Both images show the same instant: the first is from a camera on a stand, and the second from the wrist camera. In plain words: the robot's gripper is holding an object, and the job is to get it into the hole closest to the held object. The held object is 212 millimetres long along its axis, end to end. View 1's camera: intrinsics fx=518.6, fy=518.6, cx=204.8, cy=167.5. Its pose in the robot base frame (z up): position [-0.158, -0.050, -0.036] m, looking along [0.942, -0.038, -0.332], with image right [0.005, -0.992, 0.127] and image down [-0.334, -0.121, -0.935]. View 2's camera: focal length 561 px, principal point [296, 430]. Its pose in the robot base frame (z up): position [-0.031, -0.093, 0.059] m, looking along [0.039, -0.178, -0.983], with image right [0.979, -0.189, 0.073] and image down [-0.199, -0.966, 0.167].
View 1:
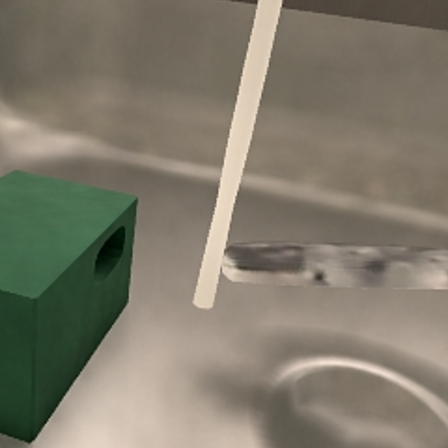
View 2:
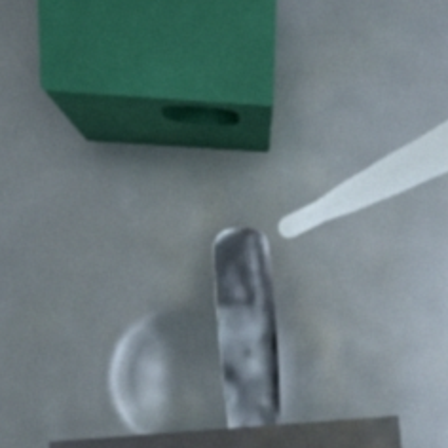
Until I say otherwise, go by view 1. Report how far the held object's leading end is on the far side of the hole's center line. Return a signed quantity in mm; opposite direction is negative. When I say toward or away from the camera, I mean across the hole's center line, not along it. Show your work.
View 1: leading end at [223, 260], hole at [110, 254]
View 2: leading end at [240, 230], hole at [201, 115]
Let g be the gap along the axis, d the offset away from view 1's camera, and s the offset downward in view 1
s ≈ -5.5 mm
In view 1 it looks 31.0 mm out along the axis: 0.95 g + 0.31 d + 0.01 s = 31.0
In view 2 it looks 11.1 mm across the axis (right is positive): 0.91 d - 0.42 s = 11.1
Solving: g = 29.5 mm, d = 9.7 mm
Answer: 9.7
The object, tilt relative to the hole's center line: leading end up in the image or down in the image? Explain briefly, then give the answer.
Leading end at [223, 260]
50 mm back along its center line: [408, 266]
If it were straight, that would be at [406, 302]
The difference has a component of 35.9 px up in the image
At about 3.78 px/mm, that's 35.9 / 3.78 = 9.5 mm
Its rear end leans asin(9.5 / 50) = 11° that way, so its leading end points down in the image
Answer: Down
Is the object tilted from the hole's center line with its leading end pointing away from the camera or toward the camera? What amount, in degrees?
0°
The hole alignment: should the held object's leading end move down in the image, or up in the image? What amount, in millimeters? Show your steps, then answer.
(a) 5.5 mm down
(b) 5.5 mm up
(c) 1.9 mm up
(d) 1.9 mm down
Leading end at [223, 260], hole at [110, 254]
Gap along the axis ≈ 29.5 mm
Pushed straight in, it lands at [125, 237]
Its miss has a component of 19.9 px up in the image
Scale that way ≈ 3.6 px/mm
Offset = 19.9 / 3.6 = 5.5 mm
Answer: a
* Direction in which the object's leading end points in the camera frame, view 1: [-0.99, -0.01, 0.14]
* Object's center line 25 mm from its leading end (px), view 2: [246, 318]
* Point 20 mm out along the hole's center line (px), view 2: [200, 193]
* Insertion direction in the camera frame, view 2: [0.04, -0.99, -0.16]
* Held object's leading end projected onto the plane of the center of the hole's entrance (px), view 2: [242, 118]
